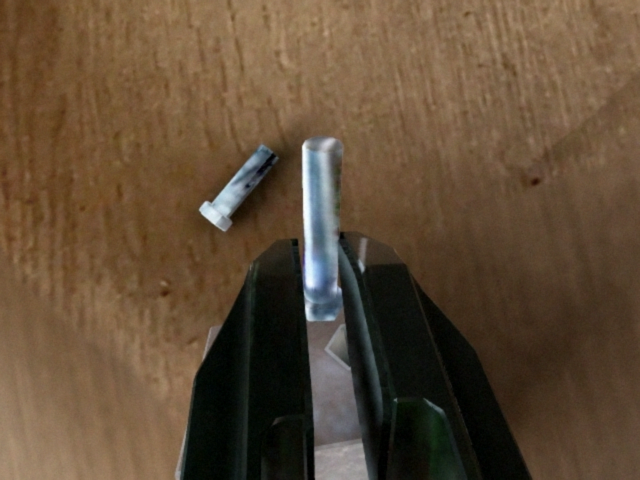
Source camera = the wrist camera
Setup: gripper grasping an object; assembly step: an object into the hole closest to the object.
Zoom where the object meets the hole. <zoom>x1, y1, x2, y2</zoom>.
<zoom>130, 100, 440, 410</zoom>
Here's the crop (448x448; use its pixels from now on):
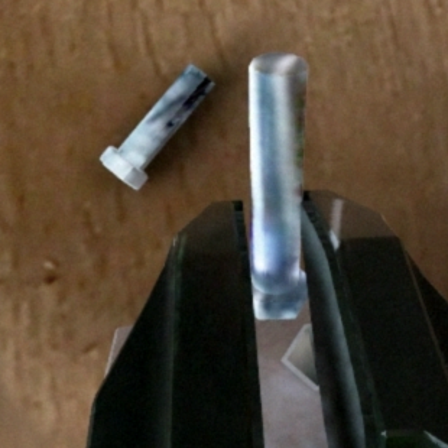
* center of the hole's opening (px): [336, 350]
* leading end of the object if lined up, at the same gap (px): [325, 289]
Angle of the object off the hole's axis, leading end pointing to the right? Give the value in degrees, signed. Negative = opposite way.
-11
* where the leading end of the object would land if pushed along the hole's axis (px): [287, 358]
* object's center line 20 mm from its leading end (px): [277, 195]
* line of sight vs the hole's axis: 52°
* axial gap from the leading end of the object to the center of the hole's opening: 12 mm
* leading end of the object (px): [274, 298]
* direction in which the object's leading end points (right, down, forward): [-0.02, 0.82, 0.57]
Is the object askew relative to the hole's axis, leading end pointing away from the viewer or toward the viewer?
away
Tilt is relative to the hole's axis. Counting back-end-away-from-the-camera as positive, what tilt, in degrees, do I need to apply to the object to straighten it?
10 degrees
